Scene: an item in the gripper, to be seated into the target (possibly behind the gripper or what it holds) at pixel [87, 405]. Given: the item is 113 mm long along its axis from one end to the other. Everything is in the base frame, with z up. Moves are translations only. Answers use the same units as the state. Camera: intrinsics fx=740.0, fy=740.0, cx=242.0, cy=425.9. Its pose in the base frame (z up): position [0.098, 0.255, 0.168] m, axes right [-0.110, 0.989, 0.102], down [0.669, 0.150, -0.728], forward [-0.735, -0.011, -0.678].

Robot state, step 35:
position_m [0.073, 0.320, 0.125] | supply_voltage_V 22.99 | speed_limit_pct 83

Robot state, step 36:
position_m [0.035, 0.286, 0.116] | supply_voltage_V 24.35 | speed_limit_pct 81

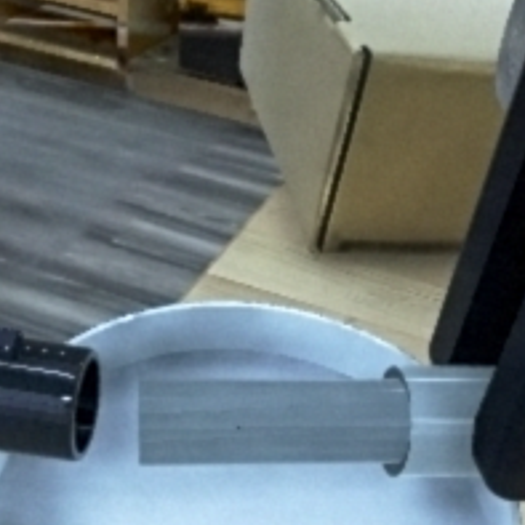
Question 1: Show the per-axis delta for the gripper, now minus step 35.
[-0.038, -0.034, -0.009]
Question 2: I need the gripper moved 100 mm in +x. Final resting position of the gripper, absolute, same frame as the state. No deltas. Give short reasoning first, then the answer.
Now at [0.035, 0.286, 0.116]
Move by [0.100, 0.000, 0.000]
x: 0.035 + 0.100 = 0.135
y: 0.286 + 0.000 = 0.286
z: 0.116 + 0.000 = 0.116
So: [0.135, 0.286, 0.116]
